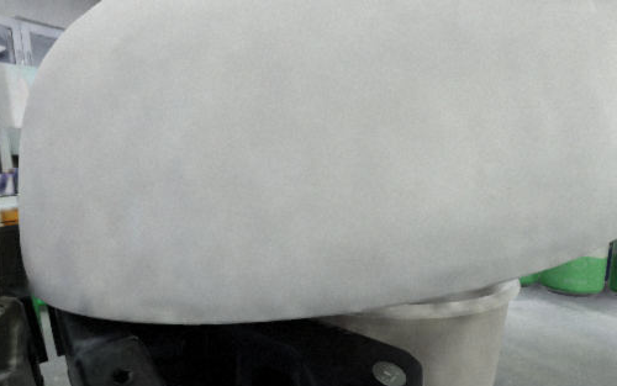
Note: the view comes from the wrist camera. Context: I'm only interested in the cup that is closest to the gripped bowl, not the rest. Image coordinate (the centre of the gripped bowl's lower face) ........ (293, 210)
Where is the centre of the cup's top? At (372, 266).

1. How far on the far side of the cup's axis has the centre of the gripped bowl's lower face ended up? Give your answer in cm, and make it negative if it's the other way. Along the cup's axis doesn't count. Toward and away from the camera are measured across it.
-1.77
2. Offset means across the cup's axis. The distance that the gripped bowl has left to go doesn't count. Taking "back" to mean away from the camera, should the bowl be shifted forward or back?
back
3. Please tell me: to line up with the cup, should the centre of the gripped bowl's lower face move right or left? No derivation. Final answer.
Right
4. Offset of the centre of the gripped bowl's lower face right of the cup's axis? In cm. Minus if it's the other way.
-2.75
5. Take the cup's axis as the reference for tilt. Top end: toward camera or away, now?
toward
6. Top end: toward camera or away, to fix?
away
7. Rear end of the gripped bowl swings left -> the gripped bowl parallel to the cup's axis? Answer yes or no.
No
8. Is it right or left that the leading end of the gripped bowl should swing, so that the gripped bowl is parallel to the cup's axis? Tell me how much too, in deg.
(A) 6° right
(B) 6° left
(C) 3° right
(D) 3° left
B
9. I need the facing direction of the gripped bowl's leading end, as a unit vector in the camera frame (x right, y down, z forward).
[0.18, 0.95, 0.25]
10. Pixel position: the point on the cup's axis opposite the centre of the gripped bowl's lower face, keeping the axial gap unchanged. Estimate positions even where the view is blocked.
(373, 203)
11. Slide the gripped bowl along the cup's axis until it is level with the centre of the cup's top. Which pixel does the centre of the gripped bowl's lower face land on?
(294, 277)
